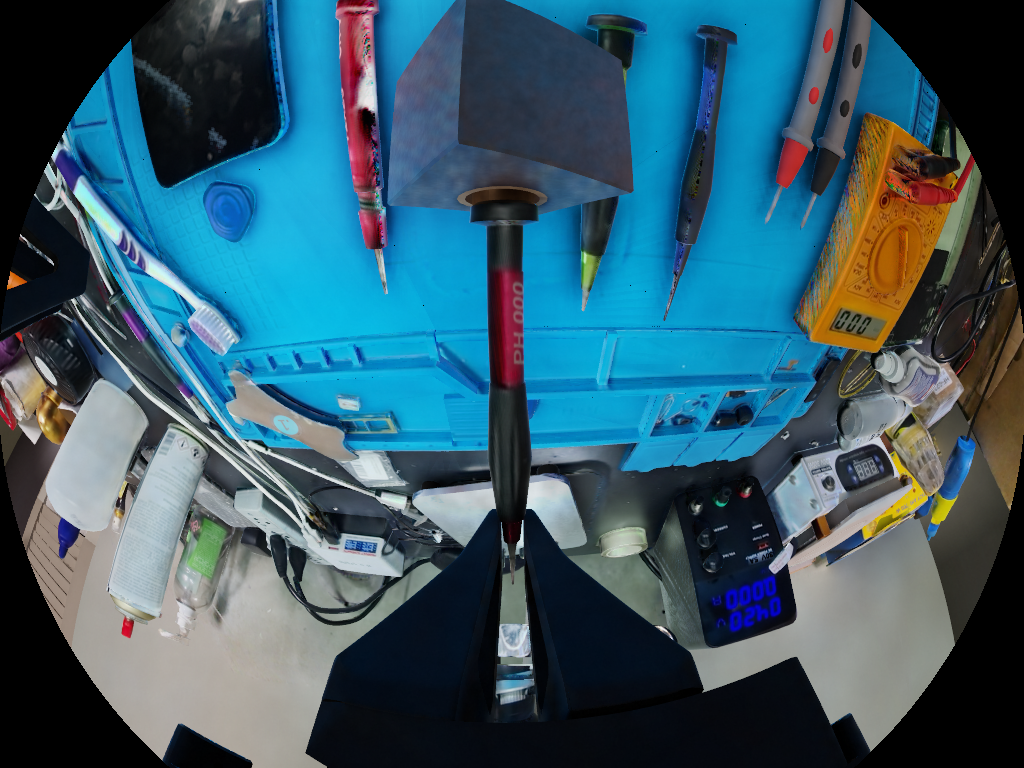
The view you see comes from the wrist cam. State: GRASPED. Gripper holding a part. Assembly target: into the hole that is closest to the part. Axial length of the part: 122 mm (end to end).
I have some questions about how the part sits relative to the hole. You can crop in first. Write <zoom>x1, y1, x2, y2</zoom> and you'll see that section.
<zoom>320, 150, 650, 480</zoom>
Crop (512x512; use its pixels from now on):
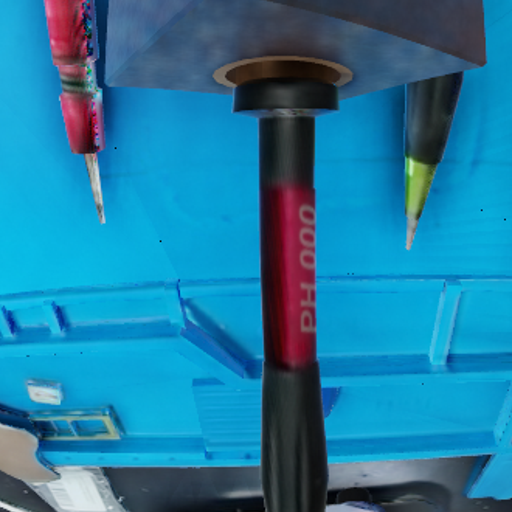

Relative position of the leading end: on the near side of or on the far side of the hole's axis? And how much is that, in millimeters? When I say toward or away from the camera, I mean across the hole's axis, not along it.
4 mm to the near side

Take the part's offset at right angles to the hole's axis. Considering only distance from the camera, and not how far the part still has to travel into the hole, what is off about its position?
It is too close to the camera

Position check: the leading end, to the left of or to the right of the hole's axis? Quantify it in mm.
0 mm

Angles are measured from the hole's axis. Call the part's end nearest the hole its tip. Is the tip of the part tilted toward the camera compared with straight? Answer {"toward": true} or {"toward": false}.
{"toward": true}

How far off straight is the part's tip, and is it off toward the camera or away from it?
9°, toward the camera

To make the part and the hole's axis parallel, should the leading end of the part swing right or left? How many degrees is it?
1° right

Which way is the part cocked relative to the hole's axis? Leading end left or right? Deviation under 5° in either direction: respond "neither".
neither
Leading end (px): (285, 81)
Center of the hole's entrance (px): (282, 76)
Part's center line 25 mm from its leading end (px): (288, 255)
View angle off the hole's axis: 74°
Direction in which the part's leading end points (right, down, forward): [-0.02, -0.92, -0.39]
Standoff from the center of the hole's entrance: 2 mm
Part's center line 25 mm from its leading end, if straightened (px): (286, 259)
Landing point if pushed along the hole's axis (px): (285, 69)
